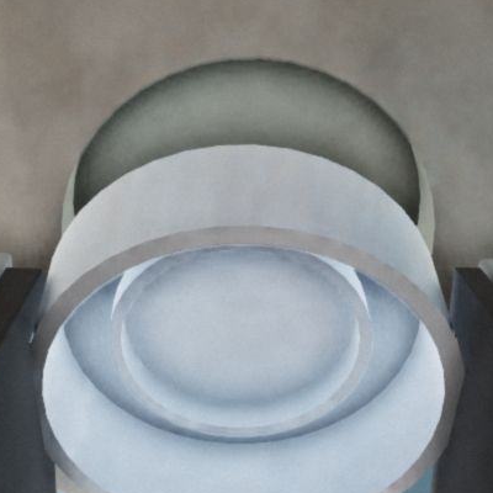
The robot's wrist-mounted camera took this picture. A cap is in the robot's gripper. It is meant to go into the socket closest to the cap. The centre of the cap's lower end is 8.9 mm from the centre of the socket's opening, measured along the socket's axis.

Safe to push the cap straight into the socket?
No. Swing the cap's rear end 10° closer to the camera, pivoting on its leading end. Shift the cap 0.8 mm right and 2.3 mm closer to the camera. Then guide it straight in.
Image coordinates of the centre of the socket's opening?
x=245, y=241
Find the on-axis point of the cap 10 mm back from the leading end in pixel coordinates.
x=239, y=387
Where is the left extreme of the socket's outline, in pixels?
x=62, y=246
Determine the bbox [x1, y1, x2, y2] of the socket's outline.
[61, 57, 433, 394]
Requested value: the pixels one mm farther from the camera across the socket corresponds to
9.4
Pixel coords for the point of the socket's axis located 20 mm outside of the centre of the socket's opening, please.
x=248, y=351
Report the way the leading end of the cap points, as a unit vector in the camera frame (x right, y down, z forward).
[0.06, -0.60, 0.80]
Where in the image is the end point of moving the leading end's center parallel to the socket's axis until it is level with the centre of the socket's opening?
x=237, y=263
